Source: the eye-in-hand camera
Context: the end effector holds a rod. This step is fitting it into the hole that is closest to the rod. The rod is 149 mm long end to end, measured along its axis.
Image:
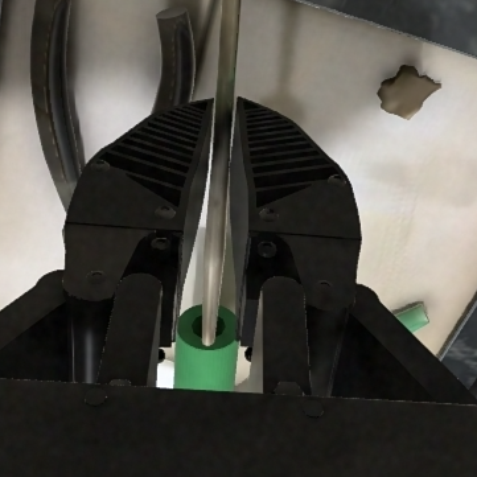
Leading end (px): x=208, y=341
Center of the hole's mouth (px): x=208, y=325
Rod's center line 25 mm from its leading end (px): x=212, y=282
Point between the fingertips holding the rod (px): x=221, y=142
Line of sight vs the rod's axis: 44 degrees
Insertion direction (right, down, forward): [-0.10, 0.87, 0.48]
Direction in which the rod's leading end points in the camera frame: [-0.10, 0.87, 0.48]
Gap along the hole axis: 0.5 mm
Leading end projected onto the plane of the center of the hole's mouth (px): x=208, y=342
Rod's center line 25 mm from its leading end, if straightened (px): x=212, y=283
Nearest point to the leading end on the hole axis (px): x=208, y=324

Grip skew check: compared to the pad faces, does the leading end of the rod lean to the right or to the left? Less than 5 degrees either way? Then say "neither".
neither

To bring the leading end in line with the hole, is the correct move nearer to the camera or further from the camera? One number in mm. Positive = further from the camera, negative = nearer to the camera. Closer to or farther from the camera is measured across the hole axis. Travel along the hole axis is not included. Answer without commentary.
7.3

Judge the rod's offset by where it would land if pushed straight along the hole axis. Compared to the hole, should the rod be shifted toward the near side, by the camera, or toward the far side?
Toward the far side, 7.3 mm.
